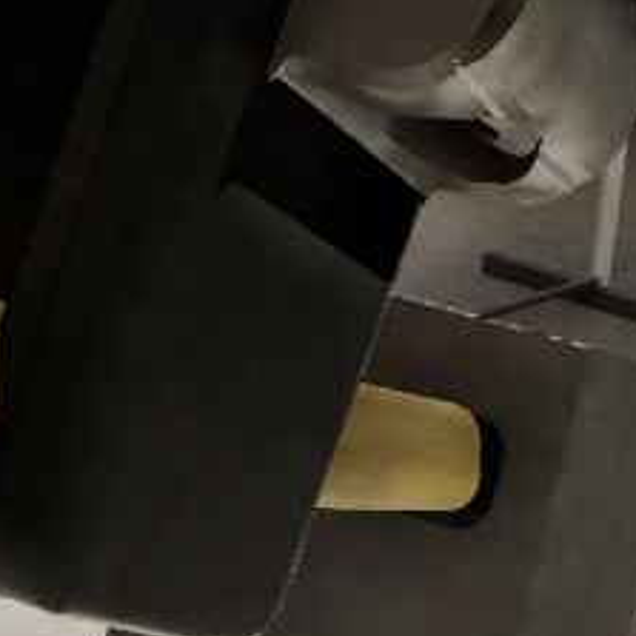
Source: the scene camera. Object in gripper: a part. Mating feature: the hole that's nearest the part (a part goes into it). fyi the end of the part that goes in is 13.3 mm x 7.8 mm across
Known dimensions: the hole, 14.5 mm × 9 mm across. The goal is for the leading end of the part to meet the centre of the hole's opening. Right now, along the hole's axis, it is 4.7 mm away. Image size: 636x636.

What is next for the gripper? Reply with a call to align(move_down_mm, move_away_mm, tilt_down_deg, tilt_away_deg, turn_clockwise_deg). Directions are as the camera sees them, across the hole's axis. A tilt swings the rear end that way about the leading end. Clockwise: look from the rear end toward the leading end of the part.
align(-0.2, 2.5, 0, 0, 15)
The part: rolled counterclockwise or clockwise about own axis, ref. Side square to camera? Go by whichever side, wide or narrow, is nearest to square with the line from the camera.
counterclockwise
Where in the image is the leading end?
[414, 459]
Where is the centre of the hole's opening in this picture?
[415, 457]
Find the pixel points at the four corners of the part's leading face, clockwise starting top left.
[343, 411], [488, 409], [487, 509], [343, 508]
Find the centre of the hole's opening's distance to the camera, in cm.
14.0 cm
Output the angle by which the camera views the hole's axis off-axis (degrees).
28 deg
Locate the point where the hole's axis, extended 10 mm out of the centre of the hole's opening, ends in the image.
[349, 448]
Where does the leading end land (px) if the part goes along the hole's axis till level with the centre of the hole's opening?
[443, 463]
